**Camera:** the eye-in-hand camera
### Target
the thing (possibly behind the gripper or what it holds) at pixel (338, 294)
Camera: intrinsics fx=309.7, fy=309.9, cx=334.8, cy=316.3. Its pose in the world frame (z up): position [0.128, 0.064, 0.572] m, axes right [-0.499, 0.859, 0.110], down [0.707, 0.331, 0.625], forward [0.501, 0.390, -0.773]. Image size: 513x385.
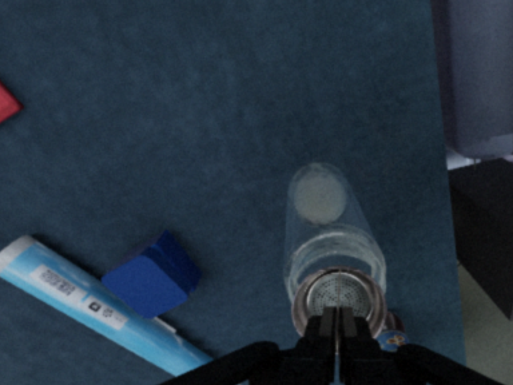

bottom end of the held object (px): [338, 303]
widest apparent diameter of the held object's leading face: 74 px
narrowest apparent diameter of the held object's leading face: 70 px
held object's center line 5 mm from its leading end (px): [338, 306]
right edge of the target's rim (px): [381, 285]
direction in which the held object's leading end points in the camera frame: [0.00, -0.38, 0.92]
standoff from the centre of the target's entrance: 9.1 mm
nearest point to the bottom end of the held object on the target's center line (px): [340, 303]
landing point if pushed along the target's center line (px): [337, 294]
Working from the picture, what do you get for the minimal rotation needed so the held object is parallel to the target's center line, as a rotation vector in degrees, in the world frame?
[-14, 11, 0]
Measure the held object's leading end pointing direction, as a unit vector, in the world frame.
[0.19, 0.23, -0.95]
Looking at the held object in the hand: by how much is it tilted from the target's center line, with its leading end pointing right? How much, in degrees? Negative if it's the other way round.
+3
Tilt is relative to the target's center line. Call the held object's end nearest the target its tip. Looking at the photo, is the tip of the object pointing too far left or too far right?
It's pointing too far right.
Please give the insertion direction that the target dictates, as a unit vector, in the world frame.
[0.00, 0.00, -1.00]
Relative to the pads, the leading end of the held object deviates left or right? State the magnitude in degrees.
Unclear from this view: probably between 9 degrees left and 20 degrees right. I'd look again from closer, or from another side.
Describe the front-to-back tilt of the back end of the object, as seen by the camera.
Leaning toward the camera
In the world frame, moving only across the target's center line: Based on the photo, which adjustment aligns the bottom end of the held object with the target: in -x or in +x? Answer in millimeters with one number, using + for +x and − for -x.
-0.5
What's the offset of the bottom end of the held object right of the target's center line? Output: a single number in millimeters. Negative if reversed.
-0.9
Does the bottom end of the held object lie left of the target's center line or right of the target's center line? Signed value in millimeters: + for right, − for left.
-0.9
